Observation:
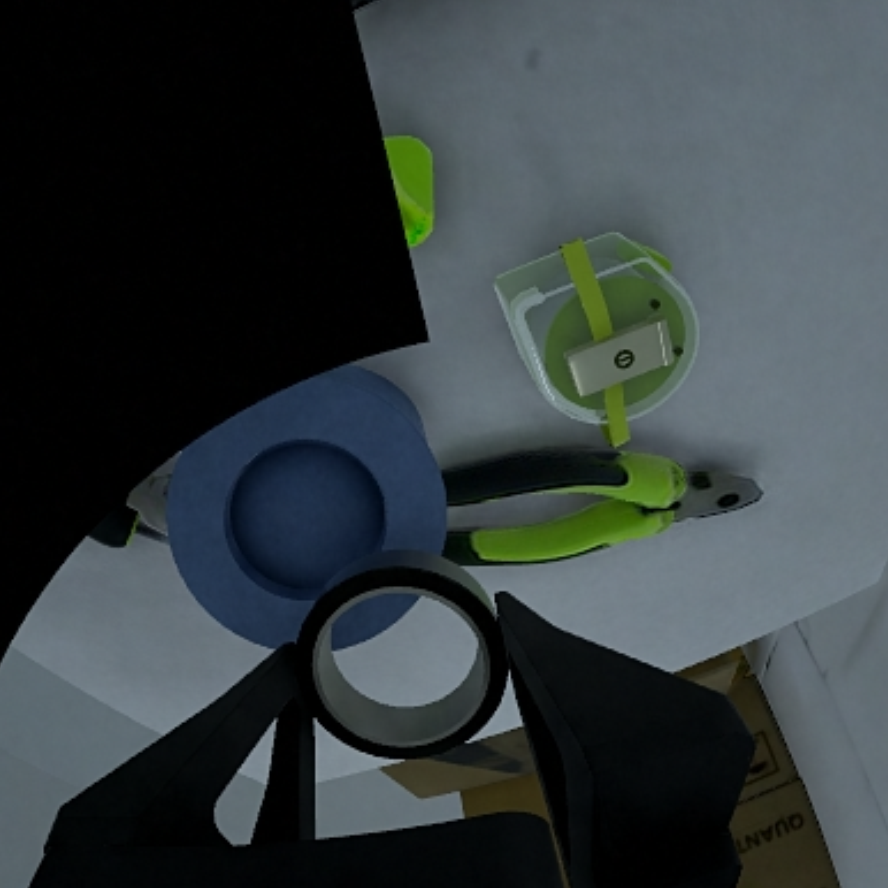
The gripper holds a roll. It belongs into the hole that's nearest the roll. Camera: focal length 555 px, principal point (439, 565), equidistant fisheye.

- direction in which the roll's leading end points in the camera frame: [-0.02, -0.26, 0.97]

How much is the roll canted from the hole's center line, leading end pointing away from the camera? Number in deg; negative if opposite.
2

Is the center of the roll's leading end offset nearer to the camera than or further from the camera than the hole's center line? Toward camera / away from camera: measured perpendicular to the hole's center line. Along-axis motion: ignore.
further

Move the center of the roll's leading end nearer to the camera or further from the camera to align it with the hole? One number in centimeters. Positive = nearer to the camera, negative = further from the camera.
2.6
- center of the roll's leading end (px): (403, 642)
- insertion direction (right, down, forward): [-0.17, -0.29, 0.94]
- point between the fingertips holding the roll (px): (397, 639)

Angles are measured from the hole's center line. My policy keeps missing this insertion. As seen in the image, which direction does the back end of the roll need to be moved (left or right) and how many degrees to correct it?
Right, 9 degrees

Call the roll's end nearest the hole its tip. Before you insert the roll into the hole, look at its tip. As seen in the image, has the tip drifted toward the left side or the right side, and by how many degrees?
The right side, 9 degrees
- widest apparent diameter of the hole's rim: 164 px
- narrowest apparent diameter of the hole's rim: 160 px

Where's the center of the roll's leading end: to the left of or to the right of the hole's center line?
right

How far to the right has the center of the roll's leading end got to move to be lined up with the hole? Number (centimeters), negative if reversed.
-2.6
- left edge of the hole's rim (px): (223, 527)
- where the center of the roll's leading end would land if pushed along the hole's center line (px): (391, 595)
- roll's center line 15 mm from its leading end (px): (401, 666)
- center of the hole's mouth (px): (304, 522)
